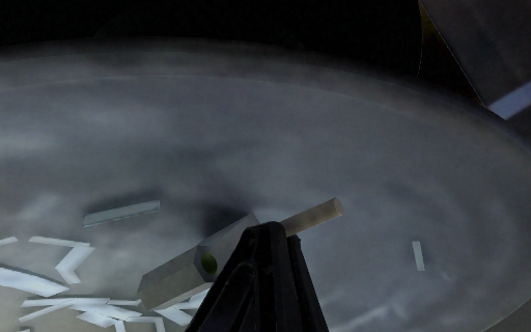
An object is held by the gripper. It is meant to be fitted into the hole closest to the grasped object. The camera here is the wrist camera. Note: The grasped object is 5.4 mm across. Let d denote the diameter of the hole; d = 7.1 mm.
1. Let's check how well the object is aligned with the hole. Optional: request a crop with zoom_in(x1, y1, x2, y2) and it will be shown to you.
zoom_in(150, 170, 310, 330)
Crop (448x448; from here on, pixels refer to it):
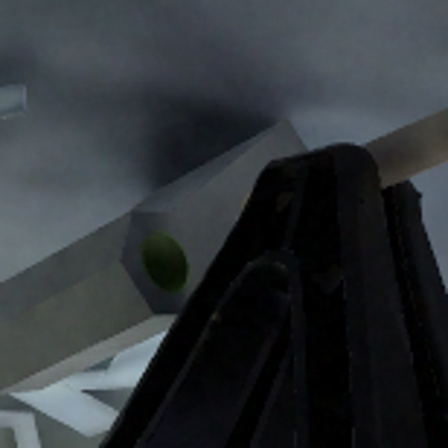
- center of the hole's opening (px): (166, 262)
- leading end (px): (255, 215)
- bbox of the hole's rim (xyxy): [143, 233, 187, 291]
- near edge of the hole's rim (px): (147, 271)
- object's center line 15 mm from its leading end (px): (356, 173)
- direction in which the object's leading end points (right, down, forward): [-0.77, 0.41, 0.49]
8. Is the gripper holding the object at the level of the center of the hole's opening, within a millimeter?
no
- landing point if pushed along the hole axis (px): (182, 253)
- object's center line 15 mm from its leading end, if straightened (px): (352, 166)
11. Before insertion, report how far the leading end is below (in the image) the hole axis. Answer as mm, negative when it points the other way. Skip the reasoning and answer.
0.0
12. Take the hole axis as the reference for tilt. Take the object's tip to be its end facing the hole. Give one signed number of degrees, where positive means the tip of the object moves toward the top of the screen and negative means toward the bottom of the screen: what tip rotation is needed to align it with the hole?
-3
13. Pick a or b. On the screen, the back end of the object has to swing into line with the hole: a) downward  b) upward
b
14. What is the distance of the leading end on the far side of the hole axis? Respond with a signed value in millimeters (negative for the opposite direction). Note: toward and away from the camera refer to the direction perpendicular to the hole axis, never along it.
3.2
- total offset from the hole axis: 3.2 mm
